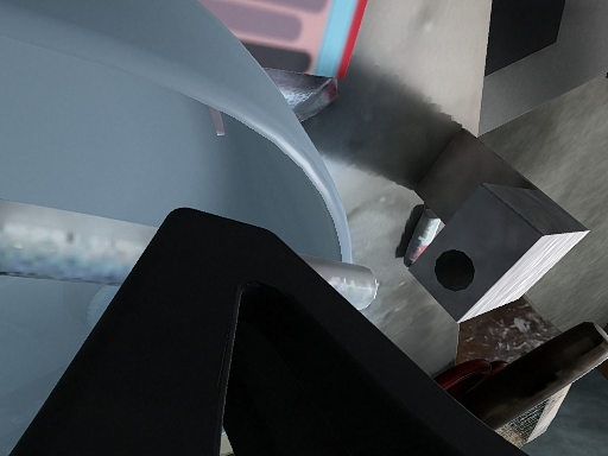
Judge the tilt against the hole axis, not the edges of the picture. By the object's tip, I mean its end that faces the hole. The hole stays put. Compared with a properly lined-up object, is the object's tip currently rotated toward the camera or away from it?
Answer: The tip is rotated 7° toward the camera.
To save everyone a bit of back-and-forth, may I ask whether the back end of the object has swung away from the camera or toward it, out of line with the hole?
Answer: Away
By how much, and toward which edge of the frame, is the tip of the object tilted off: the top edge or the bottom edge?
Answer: 13° toward the bottom edge
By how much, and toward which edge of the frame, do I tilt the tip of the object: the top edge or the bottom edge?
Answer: 13° toward the top edge
